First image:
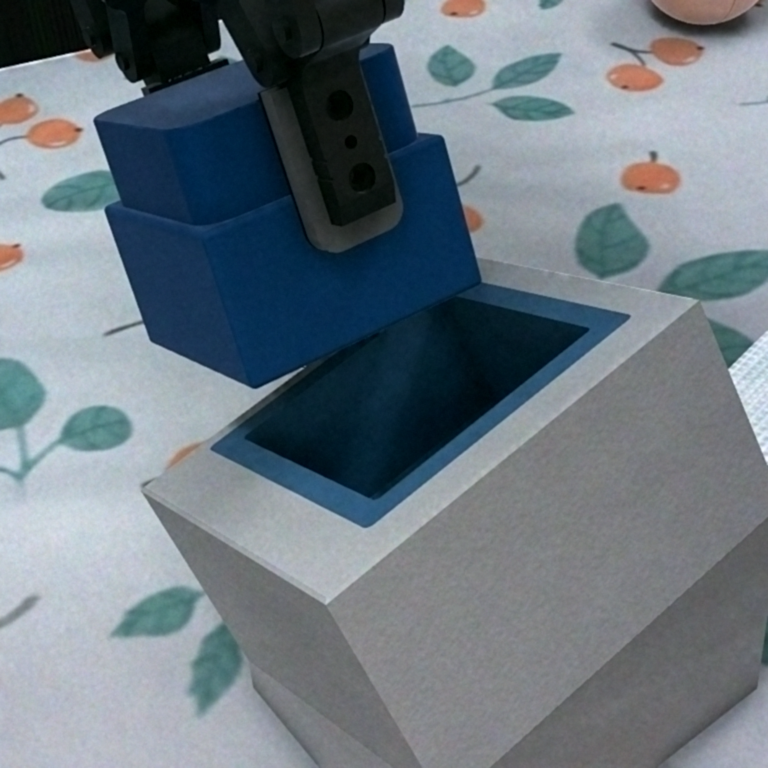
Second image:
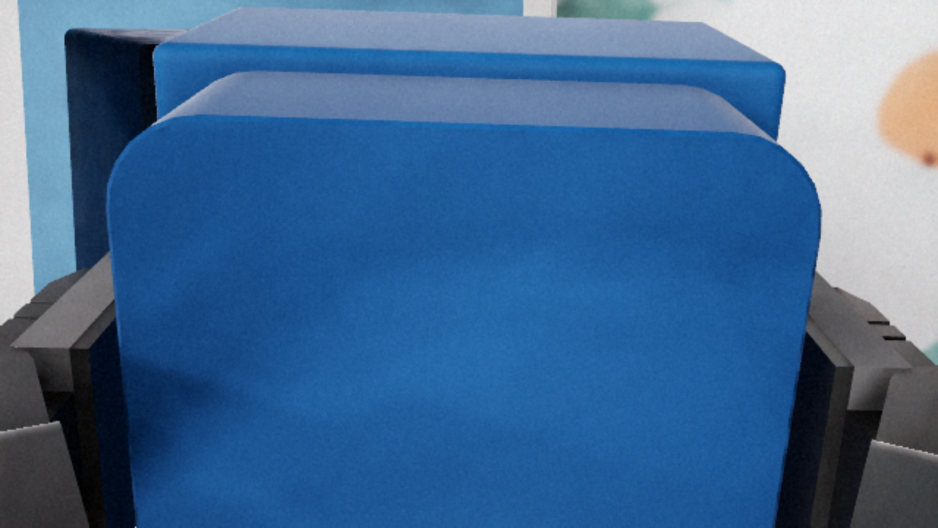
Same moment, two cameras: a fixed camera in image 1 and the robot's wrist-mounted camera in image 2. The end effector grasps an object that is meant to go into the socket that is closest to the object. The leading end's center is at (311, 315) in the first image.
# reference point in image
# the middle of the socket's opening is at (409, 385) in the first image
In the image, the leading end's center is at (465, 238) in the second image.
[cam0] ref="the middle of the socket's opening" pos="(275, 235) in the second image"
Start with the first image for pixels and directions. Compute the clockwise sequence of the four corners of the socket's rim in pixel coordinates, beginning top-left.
(242, 437), (436, 291), (592, 328), (375, 501)

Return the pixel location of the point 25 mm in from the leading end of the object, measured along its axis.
(281, 219)

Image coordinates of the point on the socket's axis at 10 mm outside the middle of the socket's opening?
(391, 350)

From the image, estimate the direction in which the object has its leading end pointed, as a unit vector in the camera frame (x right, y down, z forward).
[0.27, 0.90, 0.35]

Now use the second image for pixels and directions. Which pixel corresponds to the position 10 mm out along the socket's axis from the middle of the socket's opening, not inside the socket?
(262, 244)

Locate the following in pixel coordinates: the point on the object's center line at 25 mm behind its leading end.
(462, 304)

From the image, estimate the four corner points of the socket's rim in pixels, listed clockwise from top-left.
(63, 28), (478, 31), (474, 431), (84, 428)

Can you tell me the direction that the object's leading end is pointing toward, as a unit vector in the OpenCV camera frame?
[0.01, -0.34, 0.94]

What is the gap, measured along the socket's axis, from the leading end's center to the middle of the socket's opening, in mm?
16.0

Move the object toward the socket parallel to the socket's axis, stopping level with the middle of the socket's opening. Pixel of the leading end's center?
(465, 226)

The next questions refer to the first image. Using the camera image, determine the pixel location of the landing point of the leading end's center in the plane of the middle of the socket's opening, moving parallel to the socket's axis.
(339, 368)

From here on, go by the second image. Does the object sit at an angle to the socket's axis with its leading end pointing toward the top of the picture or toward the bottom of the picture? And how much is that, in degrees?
11° up

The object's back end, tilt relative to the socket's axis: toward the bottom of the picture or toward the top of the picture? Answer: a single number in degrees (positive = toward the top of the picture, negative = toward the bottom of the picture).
-11

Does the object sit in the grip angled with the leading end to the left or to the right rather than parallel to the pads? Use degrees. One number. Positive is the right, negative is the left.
1

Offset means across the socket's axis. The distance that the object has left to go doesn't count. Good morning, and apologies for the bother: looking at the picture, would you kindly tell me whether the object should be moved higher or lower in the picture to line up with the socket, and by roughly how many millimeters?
Lower, by 1.6 mm

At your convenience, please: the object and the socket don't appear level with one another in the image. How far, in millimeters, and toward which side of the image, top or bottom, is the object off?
Toward the top, 1.6 mm

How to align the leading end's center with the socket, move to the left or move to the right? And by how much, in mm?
30.4 mm left

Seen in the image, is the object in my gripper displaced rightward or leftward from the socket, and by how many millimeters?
Rightward, 30.4 mm

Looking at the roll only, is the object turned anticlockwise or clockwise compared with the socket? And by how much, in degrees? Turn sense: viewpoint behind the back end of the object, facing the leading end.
1° clockwise
